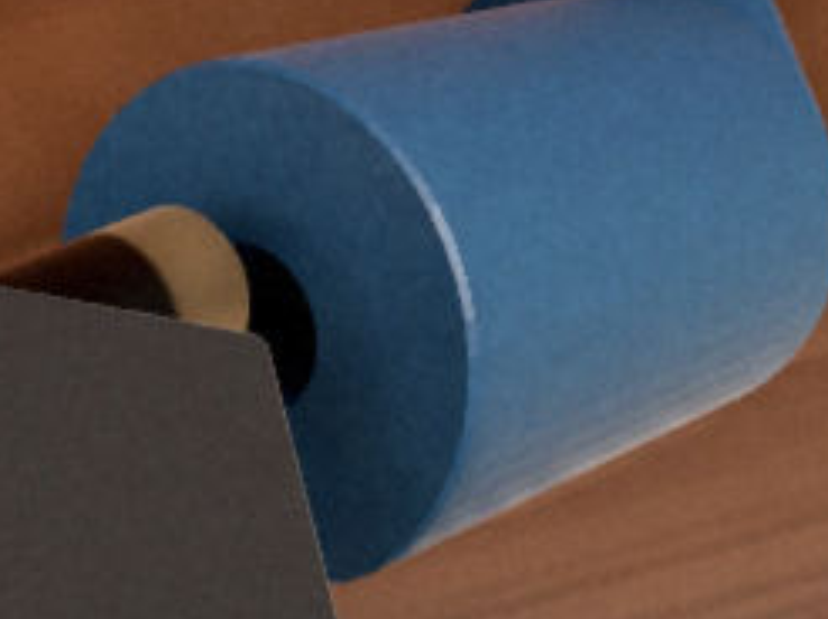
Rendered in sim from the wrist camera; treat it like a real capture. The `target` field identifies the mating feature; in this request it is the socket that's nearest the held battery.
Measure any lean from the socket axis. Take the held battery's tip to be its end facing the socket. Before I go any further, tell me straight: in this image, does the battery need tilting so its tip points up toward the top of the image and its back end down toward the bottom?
No
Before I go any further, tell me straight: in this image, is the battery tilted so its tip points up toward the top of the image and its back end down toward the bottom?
Yes
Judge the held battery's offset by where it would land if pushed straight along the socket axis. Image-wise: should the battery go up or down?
Down
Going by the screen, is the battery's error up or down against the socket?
The error is up on the screen.
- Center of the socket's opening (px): (246, 329)
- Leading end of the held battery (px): (204, 277)
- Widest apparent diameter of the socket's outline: 177 px
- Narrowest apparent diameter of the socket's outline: 130 px
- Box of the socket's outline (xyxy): [180, 242, 317, 415]
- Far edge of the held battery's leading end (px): (153, 293)
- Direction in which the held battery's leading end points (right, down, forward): [0.67, -0.29, 0.68]
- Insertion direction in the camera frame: [0.69, -0.20, 0.70]
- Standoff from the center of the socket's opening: 3.0 mm
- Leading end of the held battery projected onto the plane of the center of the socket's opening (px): (235, 268)
